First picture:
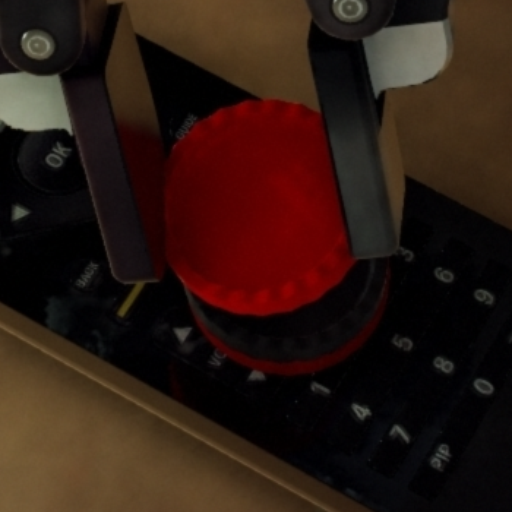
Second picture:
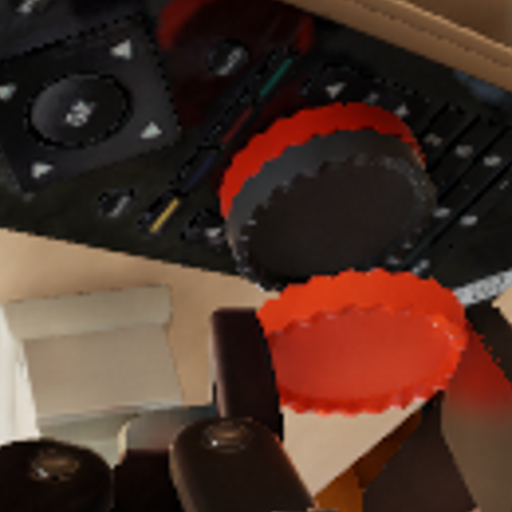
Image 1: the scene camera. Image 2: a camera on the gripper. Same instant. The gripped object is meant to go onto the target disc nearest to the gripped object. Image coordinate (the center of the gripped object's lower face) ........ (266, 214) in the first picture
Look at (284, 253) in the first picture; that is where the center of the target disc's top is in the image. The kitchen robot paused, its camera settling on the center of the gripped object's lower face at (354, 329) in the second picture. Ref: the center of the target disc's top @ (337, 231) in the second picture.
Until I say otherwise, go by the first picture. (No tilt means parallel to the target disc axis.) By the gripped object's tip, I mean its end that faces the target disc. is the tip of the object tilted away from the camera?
yes
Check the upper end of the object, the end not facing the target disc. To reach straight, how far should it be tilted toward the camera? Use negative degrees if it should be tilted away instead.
-5°
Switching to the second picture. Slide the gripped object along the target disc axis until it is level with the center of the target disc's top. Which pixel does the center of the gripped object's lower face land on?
(318, 239)
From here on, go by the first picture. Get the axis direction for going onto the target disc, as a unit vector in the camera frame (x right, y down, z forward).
[0.02, 0.37, 0.93]
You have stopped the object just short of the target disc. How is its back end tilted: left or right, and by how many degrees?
Left, 12°
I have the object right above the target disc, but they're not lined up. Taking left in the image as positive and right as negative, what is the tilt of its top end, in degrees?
12°
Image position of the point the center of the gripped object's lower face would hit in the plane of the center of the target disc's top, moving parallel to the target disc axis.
(265, 259)
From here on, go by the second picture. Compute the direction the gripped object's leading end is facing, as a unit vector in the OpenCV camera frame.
[-0.02, -0.81, 0.58]
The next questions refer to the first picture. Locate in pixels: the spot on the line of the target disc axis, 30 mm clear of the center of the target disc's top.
(288, 172)
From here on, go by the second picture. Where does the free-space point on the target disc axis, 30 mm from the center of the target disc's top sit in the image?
(404, 392)
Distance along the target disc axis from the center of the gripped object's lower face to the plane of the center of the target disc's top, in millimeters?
17.5 mm
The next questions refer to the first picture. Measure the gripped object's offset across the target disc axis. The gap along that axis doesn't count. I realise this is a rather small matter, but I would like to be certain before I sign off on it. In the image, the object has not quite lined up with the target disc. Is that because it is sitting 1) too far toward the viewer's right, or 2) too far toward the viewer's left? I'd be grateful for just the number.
2
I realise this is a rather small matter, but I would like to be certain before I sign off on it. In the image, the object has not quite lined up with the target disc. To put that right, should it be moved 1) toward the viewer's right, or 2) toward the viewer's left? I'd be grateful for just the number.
1
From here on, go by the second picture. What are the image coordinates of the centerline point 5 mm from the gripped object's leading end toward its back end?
(358, 359)
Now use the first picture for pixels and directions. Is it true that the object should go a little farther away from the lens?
Yes
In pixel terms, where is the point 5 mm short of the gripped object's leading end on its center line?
(259, 202)
